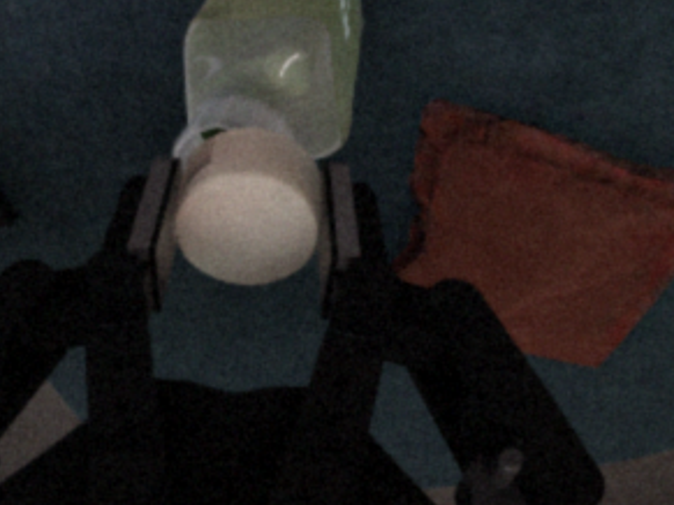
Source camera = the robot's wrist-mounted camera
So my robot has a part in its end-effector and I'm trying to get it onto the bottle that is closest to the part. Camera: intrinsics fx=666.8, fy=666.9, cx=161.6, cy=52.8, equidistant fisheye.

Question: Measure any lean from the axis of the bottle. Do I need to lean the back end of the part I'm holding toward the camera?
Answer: No.

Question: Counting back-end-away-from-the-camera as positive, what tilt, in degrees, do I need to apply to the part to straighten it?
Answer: 6 degrees

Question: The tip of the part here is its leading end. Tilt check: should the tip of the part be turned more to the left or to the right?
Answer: right

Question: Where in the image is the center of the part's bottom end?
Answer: [251, 187]

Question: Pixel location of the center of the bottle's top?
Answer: [227, 173]

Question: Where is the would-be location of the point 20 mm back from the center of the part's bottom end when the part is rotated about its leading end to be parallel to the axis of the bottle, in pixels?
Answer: [230, 235]

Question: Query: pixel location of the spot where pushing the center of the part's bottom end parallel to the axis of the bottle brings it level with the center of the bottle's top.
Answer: [254, 179]

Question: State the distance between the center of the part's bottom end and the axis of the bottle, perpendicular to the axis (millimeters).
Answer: 8.1 mm
